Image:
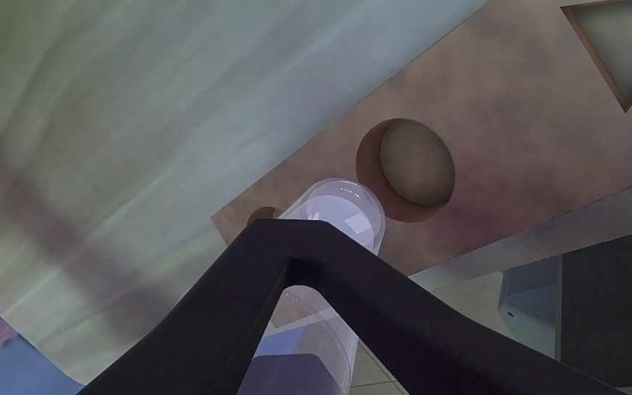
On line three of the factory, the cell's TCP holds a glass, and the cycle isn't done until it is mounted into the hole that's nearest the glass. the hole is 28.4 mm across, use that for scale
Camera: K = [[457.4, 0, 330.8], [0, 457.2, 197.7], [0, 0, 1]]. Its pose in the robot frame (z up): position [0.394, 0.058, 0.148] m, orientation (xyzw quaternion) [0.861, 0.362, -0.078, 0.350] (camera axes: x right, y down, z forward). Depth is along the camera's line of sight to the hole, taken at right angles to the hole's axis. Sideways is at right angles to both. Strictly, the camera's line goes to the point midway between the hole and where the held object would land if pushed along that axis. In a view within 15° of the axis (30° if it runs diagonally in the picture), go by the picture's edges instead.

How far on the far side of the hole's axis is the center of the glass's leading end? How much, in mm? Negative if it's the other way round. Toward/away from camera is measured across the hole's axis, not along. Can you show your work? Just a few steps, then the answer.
Leading end at (343, 215), hole at (402, 172)
Gap along the axis ≈ 8.7 mm
Pushed straight in, it lands at (359, 205)
Its miss has a component of 53.9 px to the far side
Scale that way ≈ 3.06 px/mm
Offset = 53.9 / 3.06 = 17.6 mm
Final answer: 17.6
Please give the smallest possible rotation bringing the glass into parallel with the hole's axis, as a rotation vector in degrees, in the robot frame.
[8, -14, 3]
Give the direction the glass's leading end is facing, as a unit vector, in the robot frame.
[0.03, -0.20, -0.98]
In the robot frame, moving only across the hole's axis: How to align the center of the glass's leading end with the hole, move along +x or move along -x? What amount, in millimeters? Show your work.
Move toward the bottom of the picture ≈ -1.6 mm, along [0.95, -0.09, 0.29]
Move to the far side ≈ -17.6 mm, along [-0.10, -0.99, 0.02]
x: -1.6 × 0.95 + -17.6 × -0.1 = 0.2 mm
Final answer: +x, 0.2 mm
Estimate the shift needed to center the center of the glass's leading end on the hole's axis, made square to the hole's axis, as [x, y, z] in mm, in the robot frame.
[0.3, 17.7, -0.9]
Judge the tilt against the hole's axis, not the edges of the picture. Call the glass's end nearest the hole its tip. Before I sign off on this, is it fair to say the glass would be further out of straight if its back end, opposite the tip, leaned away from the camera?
No
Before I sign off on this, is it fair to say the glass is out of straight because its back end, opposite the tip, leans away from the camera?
No
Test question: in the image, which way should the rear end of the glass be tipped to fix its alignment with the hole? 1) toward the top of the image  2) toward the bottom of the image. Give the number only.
1
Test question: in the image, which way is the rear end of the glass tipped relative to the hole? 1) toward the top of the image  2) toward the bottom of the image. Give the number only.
2
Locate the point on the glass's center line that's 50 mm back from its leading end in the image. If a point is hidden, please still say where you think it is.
(267, 341)
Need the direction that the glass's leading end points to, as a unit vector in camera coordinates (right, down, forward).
[0.29, -0.41, 0.86]
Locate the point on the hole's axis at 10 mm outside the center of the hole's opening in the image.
(384, 182)
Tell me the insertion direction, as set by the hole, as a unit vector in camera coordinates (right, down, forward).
[0.55, -0.30, 0.78]
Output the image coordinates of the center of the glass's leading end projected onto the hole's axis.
(387, 181)
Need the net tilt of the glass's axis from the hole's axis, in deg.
17°
